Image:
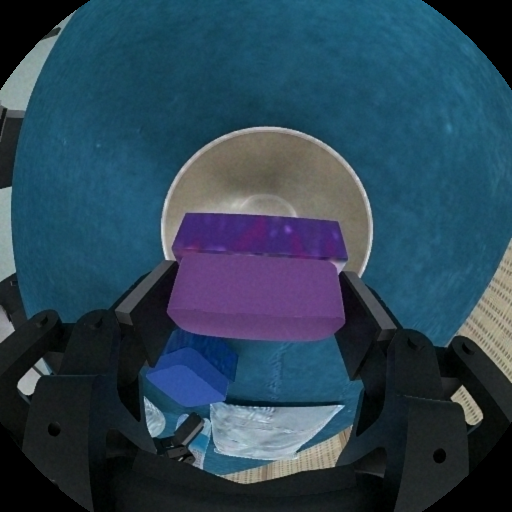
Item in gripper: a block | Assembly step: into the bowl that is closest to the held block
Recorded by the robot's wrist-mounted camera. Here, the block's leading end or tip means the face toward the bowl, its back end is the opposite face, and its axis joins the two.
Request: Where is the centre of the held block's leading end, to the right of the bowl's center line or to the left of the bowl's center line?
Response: Left

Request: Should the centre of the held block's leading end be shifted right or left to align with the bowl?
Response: Right

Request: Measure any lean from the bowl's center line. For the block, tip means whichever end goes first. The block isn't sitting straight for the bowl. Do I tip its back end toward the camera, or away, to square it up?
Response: Toward

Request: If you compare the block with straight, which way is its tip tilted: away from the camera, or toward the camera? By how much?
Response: Toward the camera, 32 degrees

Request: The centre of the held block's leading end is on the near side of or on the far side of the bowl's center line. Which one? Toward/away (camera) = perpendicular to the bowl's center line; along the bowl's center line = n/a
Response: Near side

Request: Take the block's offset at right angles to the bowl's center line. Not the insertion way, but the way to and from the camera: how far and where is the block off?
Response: 5 mm too close to the camera

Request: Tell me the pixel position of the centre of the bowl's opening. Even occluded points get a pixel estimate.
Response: (266, 243)

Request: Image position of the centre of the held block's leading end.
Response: (260, 242)

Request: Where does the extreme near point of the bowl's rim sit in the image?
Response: (272, 130)

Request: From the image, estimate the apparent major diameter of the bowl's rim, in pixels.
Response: 206

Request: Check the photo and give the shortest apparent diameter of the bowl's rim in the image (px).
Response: 198

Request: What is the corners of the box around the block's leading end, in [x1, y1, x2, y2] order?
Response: [184, 212, 339, 266]

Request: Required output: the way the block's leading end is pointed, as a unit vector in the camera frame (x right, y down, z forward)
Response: [0.06, -0.79, 0.61]

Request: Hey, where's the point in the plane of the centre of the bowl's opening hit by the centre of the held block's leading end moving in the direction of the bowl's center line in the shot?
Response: (261, 233)
